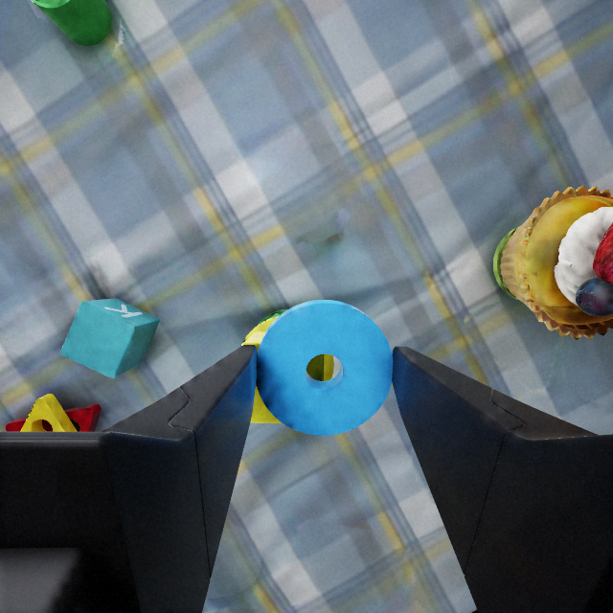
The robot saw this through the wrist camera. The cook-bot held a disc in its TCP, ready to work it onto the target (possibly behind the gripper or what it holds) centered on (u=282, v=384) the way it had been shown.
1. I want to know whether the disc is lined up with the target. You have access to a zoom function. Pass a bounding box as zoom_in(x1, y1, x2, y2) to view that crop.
zoom_in(190, 240, 450, 500)
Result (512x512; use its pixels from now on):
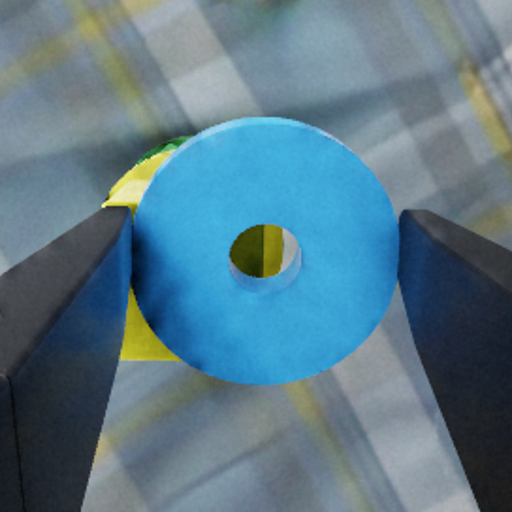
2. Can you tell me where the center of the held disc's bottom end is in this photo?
x=261, y=243
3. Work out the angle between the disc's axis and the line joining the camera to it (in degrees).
20°
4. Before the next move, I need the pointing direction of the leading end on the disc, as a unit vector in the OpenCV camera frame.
[-0.03, -0.18, 0.98]
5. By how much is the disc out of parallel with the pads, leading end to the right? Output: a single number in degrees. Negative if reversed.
0
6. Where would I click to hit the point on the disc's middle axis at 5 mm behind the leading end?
x=264, y=254
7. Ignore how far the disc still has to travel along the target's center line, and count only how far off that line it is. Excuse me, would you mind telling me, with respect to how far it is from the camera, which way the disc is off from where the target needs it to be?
Too near the camera
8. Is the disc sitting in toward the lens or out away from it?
in
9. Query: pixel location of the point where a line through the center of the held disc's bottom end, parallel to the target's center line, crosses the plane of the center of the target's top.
x=260, y=232
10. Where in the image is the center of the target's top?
x=182, y=284
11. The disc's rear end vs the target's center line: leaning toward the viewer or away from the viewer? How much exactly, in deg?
away, 6°
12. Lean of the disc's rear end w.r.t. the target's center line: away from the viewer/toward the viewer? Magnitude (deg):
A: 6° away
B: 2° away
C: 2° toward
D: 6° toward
A
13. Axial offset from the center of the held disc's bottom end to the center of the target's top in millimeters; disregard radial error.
9 mm
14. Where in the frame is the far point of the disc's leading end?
x=248, y=362
